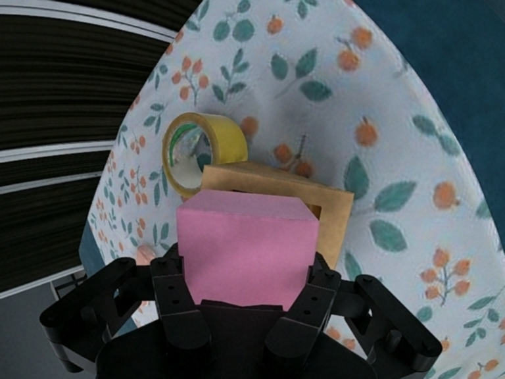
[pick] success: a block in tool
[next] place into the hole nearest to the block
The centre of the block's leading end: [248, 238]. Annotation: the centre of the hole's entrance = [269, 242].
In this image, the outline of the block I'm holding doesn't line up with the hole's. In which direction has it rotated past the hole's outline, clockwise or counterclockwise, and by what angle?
Counterclockwise, 6°.
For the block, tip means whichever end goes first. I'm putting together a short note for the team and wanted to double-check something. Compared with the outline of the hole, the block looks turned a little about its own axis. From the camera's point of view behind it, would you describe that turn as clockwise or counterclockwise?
Counterclockwise
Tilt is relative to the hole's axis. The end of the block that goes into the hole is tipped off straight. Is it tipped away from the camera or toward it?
toward
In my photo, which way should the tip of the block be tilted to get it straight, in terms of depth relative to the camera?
Away from the camera
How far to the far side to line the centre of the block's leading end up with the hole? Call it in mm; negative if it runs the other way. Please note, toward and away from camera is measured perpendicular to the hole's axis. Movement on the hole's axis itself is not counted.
7.1
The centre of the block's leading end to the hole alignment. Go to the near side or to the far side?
Far side
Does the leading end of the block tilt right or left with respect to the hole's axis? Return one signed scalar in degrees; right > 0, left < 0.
2
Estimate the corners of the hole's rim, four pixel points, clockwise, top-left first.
[230, 188], [324, 206], [302, 288], [216, 274]
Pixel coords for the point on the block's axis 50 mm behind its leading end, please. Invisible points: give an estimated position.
[245, 271]
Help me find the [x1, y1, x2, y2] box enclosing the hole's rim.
[216, 188, 324, 288]
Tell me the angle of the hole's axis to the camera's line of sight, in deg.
19 degrees
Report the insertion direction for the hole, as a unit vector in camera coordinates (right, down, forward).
[0.00, -0.11, 0.99]
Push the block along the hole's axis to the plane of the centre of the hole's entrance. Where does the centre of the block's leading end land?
[248, 235]
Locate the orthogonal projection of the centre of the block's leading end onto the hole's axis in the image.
[269, 245]
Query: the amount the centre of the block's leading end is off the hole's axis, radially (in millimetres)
17.0 mm
